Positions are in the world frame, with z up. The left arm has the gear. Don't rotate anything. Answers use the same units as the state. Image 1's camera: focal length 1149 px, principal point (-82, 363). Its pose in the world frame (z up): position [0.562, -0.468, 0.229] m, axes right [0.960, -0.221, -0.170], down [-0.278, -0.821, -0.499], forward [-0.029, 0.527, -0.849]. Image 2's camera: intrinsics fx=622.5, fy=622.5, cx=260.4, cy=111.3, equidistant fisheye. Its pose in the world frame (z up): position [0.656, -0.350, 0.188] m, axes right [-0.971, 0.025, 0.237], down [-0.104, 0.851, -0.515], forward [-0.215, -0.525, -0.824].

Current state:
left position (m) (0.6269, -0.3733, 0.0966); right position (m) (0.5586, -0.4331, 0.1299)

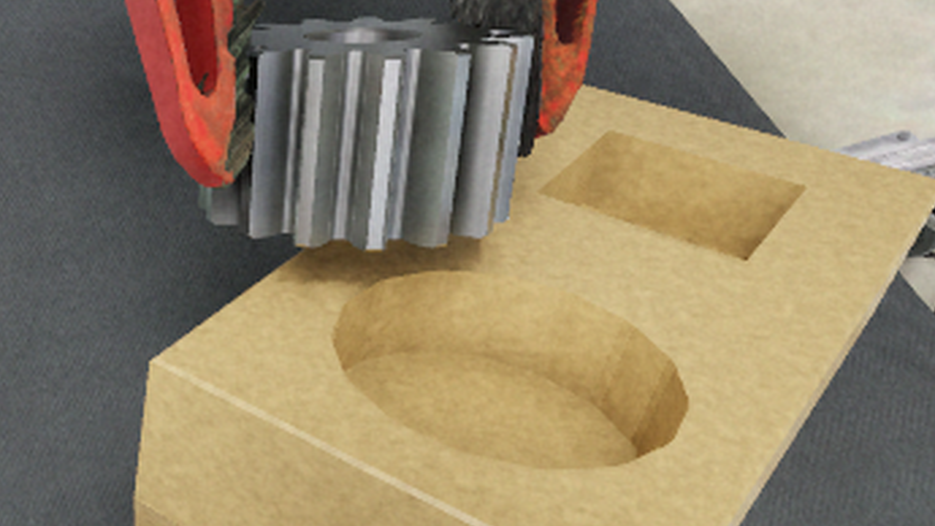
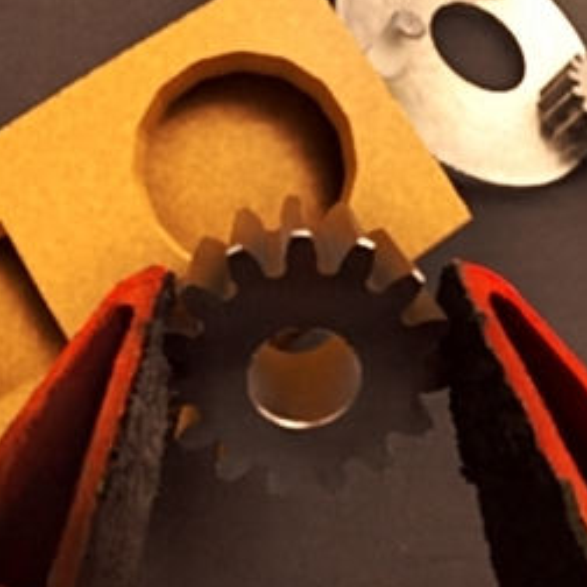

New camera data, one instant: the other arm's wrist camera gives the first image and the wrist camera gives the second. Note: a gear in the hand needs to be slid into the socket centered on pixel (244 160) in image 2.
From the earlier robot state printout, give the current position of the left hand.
(0.6269, -0.3733, 0.0966)
